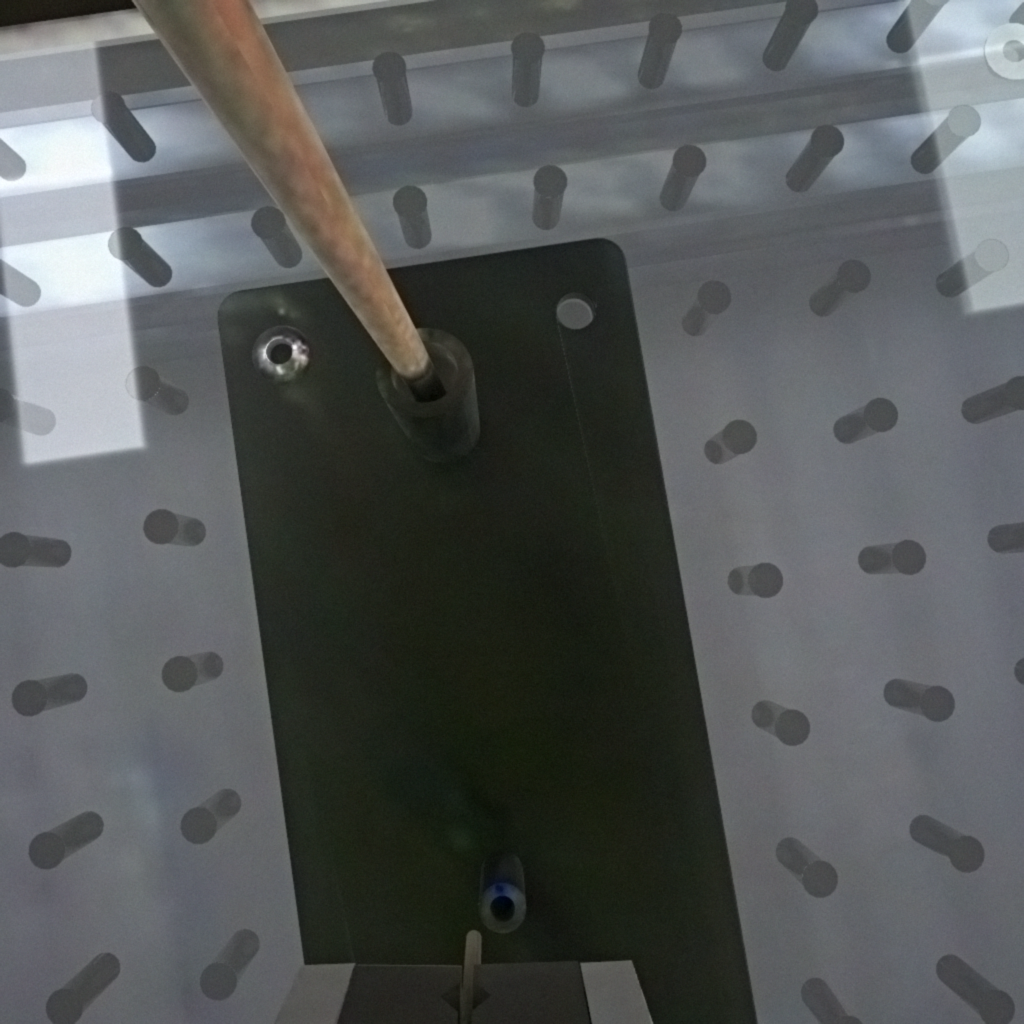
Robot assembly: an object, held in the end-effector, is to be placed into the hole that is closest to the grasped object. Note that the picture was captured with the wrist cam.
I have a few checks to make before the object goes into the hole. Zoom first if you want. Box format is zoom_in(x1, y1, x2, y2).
zoom_in(400, 834, 590, 1024)
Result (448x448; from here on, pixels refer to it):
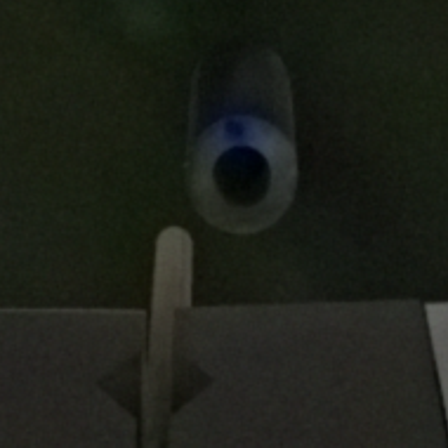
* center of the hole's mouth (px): (241, 176)
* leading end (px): (174, 243)
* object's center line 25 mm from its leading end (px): (164, 435)
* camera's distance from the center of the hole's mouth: 13.9 cm
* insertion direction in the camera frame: [-0.01, 0.08, 1.00]
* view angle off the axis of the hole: 19°
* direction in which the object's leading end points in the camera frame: [-0.03, 0.14, 0.99]
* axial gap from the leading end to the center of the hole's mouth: 10.3 mm
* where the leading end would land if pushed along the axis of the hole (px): (179, 177)
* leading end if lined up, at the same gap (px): (242, 243)
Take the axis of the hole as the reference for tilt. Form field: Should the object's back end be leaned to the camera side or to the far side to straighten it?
The back end should be leaned 3° to the far side.
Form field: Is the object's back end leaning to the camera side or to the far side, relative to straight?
The back end leans 3° to the camera side.
